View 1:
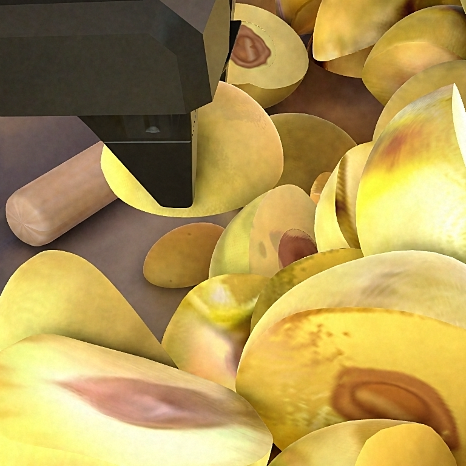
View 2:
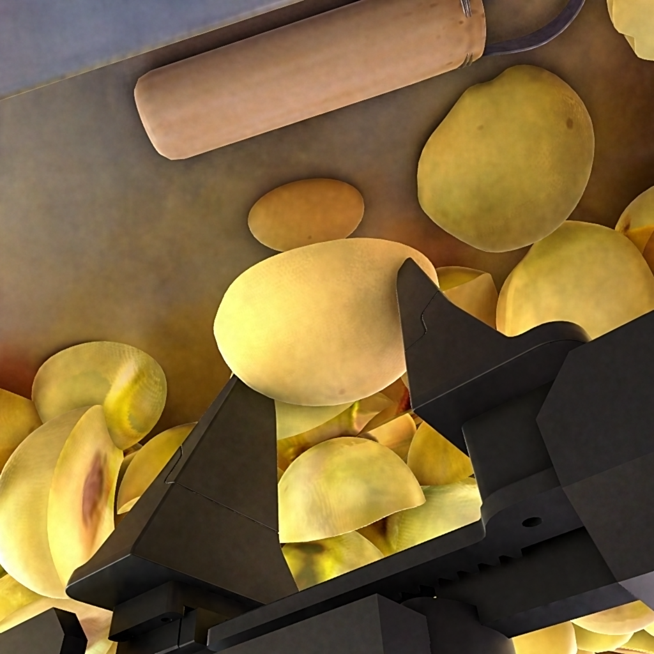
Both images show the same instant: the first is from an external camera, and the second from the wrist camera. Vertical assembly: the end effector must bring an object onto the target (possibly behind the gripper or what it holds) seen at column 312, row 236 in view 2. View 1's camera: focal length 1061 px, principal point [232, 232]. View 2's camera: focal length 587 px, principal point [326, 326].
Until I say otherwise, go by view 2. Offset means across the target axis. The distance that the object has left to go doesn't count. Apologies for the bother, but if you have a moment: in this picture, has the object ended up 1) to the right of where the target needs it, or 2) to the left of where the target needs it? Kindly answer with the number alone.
2

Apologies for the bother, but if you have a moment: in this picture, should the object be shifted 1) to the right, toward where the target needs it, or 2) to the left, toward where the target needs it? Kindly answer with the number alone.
1

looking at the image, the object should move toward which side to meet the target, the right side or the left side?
the right side

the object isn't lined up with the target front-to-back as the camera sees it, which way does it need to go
forward, toward the camera

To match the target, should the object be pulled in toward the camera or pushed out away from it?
Pulled in

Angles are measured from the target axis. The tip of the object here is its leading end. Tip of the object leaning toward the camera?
Yes
